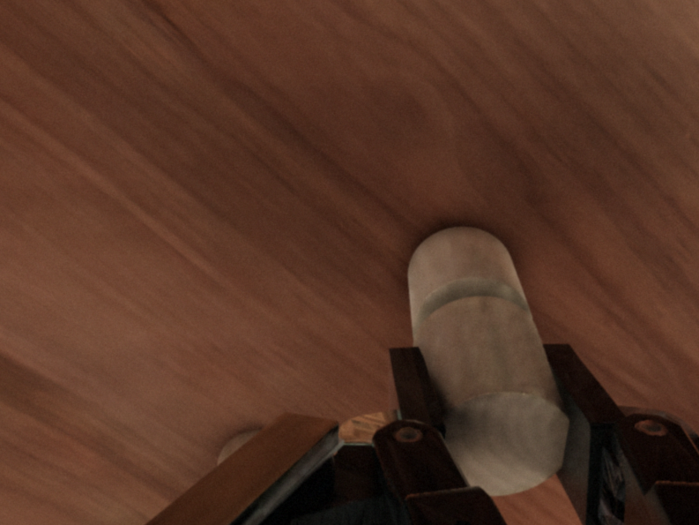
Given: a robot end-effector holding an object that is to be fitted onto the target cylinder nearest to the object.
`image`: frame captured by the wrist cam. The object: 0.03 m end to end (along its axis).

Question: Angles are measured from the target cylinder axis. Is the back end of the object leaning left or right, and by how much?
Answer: Right, 1.6°

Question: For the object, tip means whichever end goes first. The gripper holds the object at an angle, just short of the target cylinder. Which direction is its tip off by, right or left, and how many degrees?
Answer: Left, 1.6 degrees

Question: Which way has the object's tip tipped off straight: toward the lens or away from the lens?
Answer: Toward the lens, by 6.4°.

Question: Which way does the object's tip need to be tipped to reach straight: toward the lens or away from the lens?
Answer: Away from the lens, by 6.4°.

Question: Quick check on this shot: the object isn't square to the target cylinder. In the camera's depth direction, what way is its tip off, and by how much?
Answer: Toward the camera, 6.4°

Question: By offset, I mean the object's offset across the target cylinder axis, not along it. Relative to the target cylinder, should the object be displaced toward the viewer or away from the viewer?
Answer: Away from the viewer

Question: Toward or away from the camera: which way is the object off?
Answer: Toward the camera

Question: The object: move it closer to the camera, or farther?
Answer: Farther
